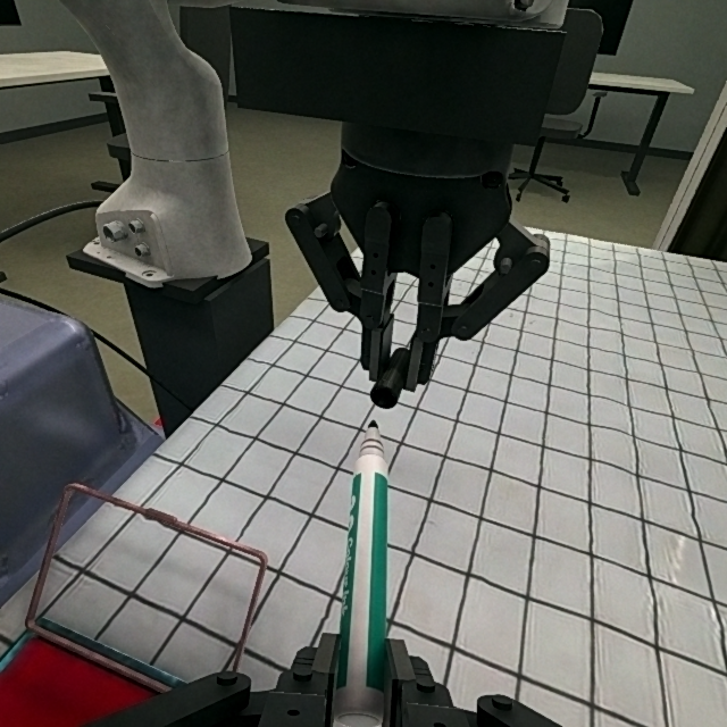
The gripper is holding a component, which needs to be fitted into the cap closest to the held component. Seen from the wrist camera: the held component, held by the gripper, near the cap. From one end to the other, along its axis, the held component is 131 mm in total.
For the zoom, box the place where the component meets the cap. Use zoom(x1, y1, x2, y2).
zoom(330, 340, 450, 460)
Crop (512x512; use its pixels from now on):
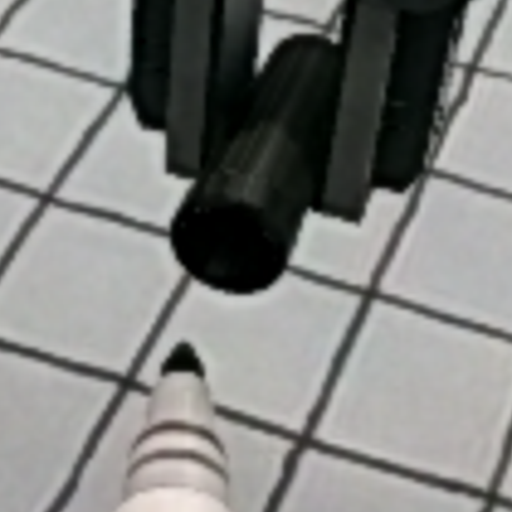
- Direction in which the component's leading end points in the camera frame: [0.05, -0.61, 0.79]
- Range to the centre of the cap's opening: 26.1 cm
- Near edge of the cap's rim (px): (243, 214)
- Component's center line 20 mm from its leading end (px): (177, 465)
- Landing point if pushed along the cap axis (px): (224, 260)

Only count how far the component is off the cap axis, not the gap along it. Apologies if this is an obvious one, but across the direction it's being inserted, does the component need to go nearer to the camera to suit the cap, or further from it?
nearer

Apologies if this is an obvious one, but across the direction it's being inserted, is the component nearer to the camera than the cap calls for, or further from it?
further
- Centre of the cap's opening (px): (226, 248)

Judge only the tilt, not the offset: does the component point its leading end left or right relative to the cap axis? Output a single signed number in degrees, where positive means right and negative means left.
-16

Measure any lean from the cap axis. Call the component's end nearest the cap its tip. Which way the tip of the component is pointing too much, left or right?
It points too much to the left.
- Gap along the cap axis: 17.3 mm
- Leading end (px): (183, 344)
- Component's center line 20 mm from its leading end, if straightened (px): (131, 453)
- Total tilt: 16°
